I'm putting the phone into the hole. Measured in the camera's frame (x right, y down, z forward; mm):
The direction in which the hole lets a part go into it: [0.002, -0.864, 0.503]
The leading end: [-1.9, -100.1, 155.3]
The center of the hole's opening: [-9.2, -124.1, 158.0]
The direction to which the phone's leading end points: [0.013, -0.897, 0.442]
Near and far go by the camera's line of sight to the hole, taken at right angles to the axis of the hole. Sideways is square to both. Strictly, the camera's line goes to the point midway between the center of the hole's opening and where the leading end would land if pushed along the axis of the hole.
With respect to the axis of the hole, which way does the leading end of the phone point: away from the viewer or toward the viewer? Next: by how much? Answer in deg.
4 deg toward
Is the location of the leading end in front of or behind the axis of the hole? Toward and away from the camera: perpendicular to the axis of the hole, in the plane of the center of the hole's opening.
Behind
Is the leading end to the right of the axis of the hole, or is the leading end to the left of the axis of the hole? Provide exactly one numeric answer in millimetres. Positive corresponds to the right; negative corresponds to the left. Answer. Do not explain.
8.0
